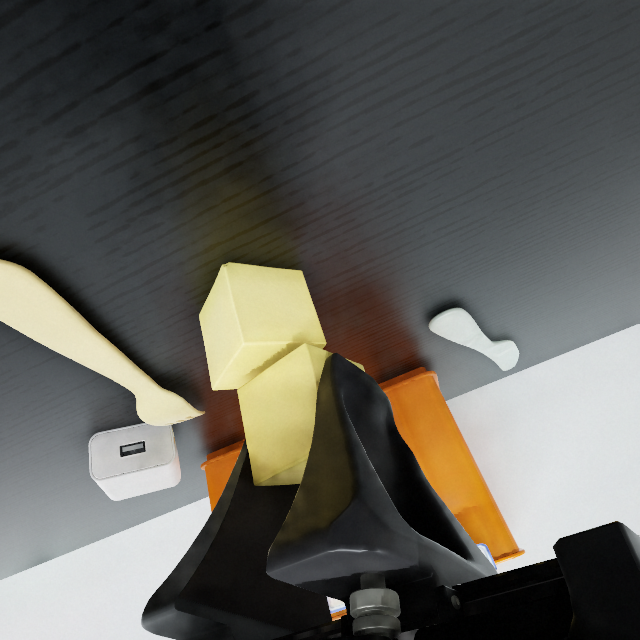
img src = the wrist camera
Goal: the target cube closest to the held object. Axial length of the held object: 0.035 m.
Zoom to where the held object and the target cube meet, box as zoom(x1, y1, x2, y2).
zoom(170, 280, 440, 550)
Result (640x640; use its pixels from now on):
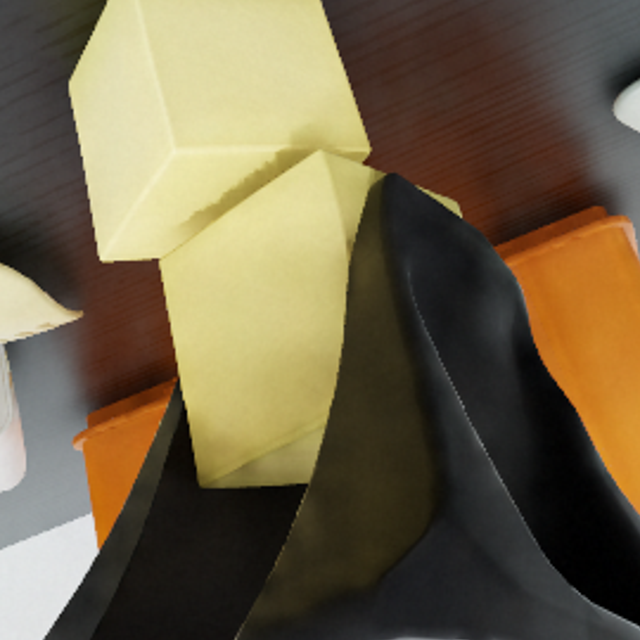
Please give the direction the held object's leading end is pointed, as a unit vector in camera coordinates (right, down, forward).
[-0.24, -0.80, 0.56]
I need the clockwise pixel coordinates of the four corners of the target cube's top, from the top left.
(172, 150), (377, 152), (284, 255), (97, 266)
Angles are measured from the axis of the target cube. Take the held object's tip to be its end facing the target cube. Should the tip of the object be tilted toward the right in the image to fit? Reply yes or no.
no
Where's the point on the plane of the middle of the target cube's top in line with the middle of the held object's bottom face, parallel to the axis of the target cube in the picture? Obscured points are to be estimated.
(299, 190)
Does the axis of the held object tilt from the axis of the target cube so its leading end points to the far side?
Yes
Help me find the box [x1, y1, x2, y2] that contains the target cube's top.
[97, 150, 377, 266]
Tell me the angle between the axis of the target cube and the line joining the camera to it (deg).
64°
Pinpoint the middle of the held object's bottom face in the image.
(311, 228)
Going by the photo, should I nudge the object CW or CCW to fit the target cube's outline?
Nudge it 20° CCW.
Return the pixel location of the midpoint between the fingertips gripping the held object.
(341, 279)
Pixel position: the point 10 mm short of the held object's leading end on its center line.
(325, 286)
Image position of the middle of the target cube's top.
(235, 209)
